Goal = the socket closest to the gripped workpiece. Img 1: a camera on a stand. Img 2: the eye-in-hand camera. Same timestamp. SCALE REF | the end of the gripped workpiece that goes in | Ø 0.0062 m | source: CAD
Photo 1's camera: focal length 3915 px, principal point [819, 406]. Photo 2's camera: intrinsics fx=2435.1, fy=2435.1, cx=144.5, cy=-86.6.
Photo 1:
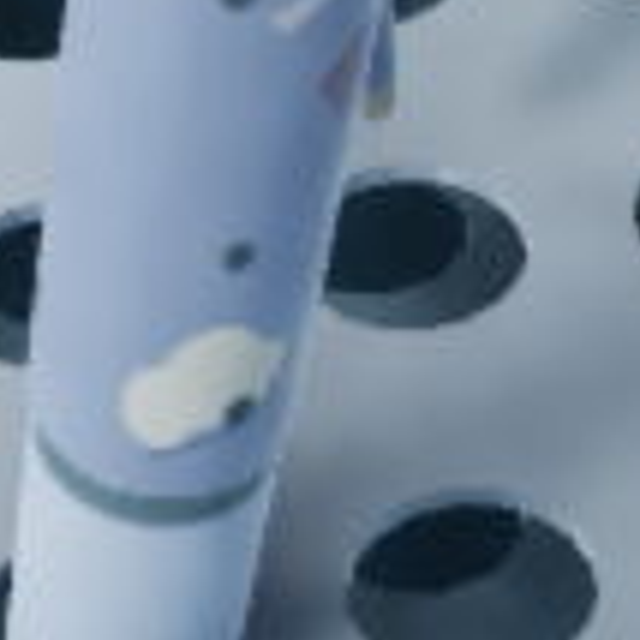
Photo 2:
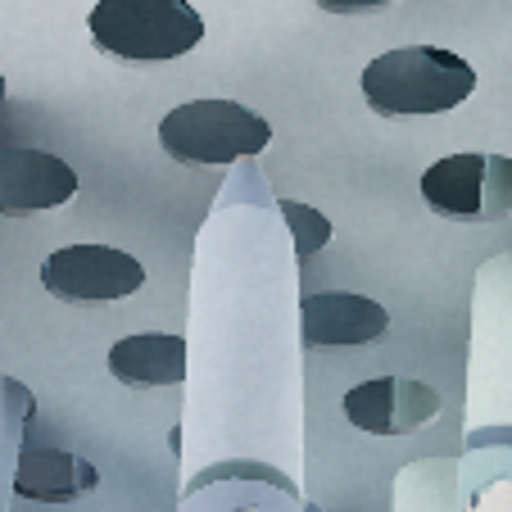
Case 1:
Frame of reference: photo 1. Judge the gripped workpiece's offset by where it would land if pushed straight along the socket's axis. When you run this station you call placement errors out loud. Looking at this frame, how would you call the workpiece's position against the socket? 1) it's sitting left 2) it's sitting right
1
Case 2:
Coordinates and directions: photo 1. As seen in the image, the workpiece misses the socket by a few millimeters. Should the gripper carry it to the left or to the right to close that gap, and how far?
To the right, 1.4 mm
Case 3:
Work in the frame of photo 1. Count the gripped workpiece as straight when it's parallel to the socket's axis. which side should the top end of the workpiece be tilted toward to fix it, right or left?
right
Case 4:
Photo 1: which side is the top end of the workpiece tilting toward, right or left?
left
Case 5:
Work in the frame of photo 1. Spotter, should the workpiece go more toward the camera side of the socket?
Yes
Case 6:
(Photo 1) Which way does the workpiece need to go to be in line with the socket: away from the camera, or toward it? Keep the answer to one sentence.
It needs to go toward the camera.
